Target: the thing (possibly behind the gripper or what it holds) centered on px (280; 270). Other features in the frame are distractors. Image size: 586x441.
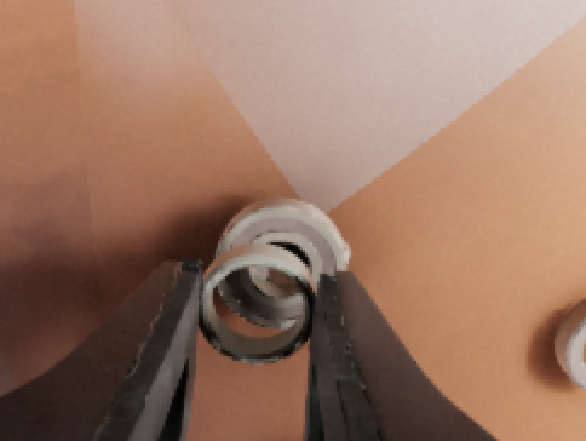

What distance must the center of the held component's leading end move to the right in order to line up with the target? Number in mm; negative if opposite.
3.1

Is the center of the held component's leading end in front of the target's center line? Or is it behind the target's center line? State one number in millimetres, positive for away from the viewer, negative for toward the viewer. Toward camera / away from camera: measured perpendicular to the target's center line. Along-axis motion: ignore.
1.9
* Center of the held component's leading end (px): (258, 295)
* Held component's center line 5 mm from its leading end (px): (256, 308)
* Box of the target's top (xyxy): [213, 207, 346, 330]
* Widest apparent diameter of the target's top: 133 px
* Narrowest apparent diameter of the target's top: 123 px
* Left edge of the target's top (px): (213, 264)
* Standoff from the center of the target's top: 7.0 mm
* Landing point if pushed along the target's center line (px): (260, 280)
